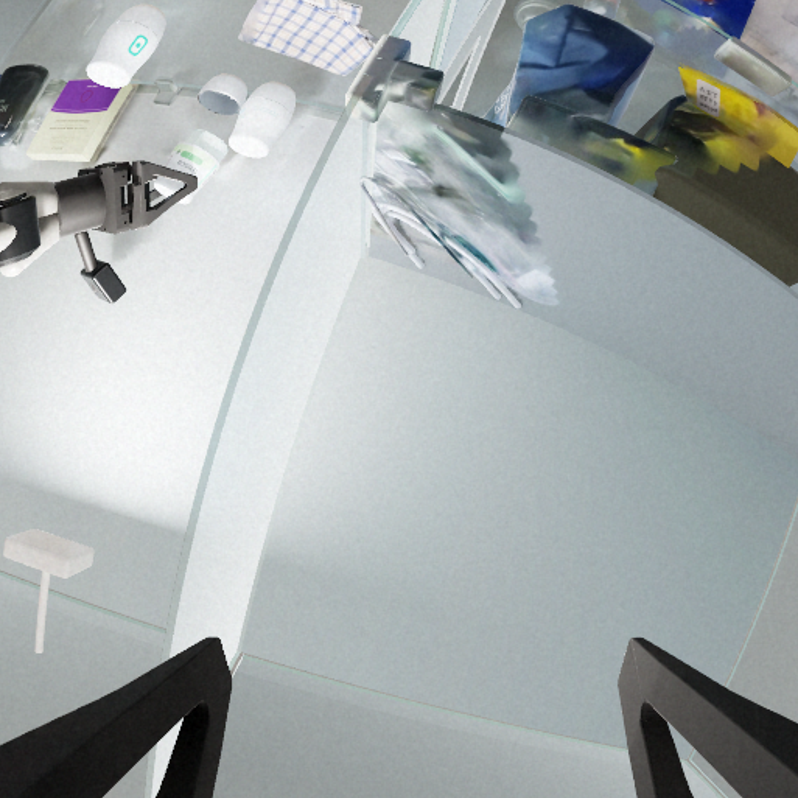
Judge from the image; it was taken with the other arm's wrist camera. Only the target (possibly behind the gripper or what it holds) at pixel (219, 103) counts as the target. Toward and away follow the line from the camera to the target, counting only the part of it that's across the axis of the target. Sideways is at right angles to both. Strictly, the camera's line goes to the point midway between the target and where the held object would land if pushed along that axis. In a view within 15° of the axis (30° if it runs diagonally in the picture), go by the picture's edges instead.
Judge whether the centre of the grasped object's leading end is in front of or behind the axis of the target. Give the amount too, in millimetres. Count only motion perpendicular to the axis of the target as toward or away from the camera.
Can't tell exactly from this view: somewhere between 16.0 mm in front and 0.0 mm. I'd look again from closer, or from another side.
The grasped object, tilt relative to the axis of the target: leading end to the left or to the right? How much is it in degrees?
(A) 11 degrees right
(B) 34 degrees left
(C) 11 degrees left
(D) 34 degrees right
A
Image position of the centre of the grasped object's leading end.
x=210, y=140
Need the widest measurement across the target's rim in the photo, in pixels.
42
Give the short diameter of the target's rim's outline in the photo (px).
20
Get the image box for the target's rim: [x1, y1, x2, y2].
[199, 91, 239, 114]
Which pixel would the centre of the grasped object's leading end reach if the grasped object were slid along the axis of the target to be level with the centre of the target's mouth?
x=231, y=103
